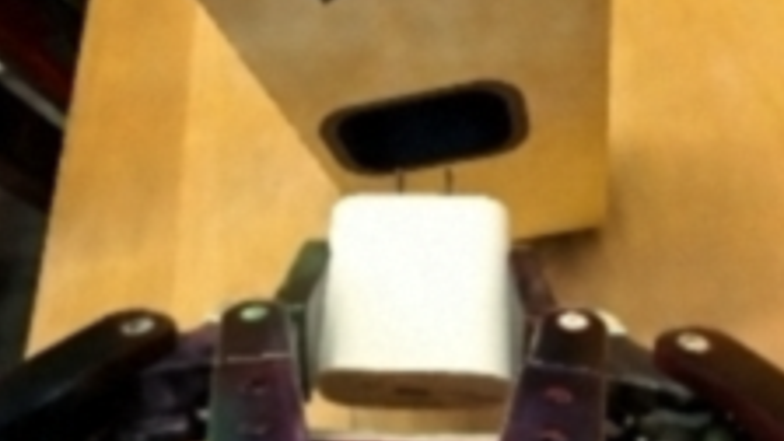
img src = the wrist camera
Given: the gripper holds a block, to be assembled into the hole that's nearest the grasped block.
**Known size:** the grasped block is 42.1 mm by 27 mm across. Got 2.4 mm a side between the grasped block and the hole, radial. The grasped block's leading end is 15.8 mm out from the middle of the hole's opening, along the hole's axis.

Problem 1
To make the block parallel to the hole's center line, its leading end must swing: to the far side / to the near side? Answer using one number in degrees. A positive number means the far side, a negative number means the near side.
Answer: -6
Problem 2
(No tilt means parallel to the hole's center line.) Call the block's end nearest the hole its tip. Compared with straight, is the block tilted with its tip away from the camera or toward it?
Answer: It's tilted with its tip away from the camera.
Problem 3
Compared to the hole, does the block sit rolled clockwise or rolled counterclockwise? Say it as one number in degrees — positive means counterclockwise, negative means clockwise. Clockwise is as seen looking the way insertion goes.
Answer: -10
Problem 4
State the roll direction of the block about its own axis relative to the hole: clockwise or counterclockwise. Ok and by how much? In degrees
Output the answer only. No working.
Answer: clockwise, 10°
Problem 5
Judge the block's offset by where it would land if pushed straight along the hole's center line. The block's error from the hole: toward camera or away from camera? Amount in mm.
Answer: Toward camera, 6.4 mm.
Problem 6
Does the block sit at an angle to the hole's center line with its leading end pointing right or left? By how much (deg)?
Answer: right, 7°
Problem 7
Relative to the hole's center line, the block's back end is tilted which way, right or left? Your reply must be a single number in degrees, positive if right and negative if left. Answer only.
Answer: -7
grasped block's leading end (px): (424,172)
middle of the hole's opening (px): (426,133)
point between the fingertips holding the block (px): (417,277)
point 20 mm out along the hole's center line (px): (431,197)
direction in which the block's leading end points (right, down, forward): [0.05, -0.85, 0.53]
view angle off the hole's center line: 57°
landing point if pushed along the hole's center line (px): (419,120)
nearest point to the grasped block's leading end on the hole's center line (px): (430,183)
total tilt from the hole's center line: 9°
